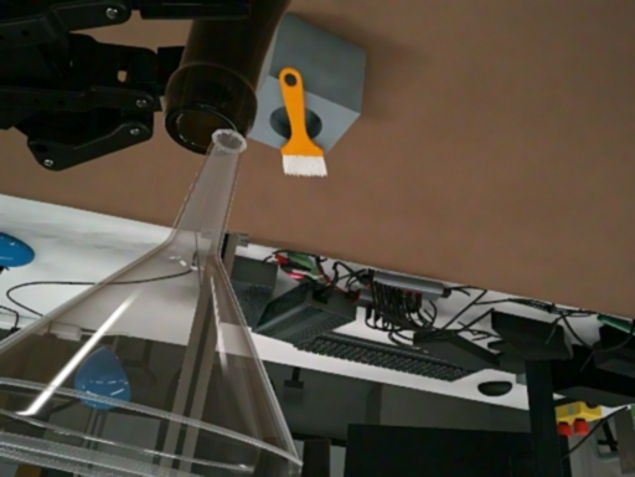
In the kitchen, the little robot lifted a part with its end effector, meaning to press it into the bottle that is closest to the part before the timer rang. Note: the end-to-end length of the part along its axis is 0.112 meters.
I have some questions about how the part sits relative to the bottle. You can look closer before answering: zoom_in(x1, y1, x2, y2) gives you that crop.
zoom_in(140, 90, 310, 260)
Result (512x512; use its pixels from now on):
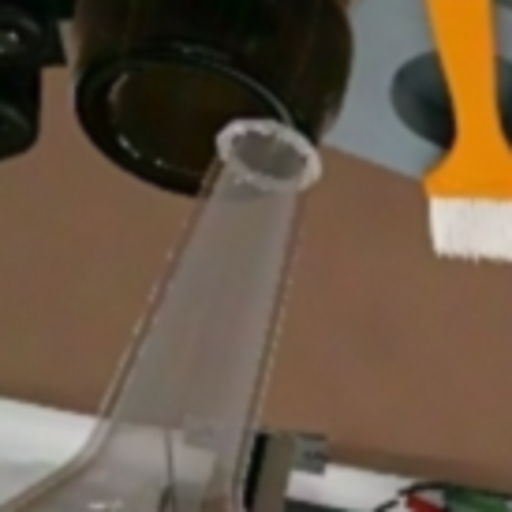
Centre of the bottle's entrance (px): (192, 128)
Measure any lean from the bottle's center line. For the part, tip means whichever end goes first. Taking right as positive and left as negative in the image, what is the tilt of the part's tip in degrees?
4°
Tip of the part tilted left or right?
Right
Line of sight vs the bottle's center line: 53°
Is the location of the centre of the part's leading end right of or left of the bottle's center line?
Right
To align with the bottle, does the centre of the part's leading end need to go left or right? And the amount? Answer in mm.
9.2 mm left
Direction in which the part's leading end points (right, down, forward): [0.19, -0.86, 0.48]
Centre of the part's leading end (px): (270, 150)
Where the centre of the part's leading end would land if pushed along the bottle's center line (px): (273, 139)
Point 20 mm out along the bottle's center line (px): (155, 268)
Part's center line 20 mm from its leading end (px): (223, 289)
